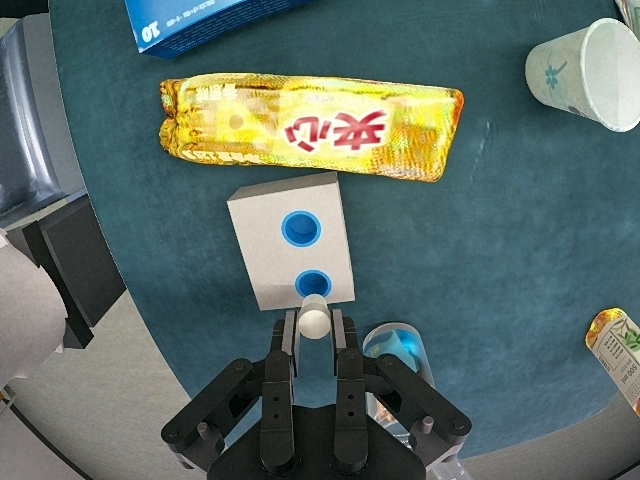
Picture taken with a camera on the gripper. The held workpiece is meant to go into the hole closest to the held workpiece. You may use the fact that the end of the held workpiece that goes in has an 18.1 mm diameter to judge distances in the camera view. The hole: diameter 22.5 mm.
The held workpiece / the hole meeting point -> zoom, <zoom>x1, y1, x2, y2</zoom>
<zoom>250, 250, 370, 370</zoom>
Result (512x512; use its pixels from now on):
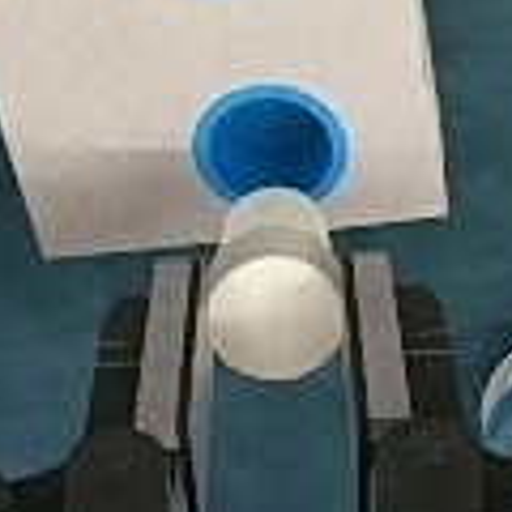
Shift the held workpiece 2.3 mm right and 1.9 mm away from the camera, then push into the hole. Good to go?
No. That move goes the wrong way. Swing the held workpiece's tail end 2° left and 11° away from the camera, pivoting on its leading end. Shift the held workpiece 2.3 mm left and 1.9 mm away from the camera. Then push it straight in.
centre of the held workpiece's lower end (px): (275, 231)
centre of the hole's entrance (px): (269, 151)
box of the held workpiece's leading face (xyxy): [224, 185, 326, 275]
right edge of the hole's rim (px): (332, 157)
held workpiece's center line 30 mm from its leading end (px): (275, 321)
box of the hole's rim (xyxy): [207, 97, 332, 202]
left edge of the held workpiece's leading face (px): (224, 226)
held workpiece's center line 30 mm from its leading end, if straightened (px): (263, 353)
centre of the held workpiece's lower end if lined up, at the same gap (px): (260, 239)
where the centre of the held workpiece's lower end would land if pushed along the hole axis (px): (283, 143)
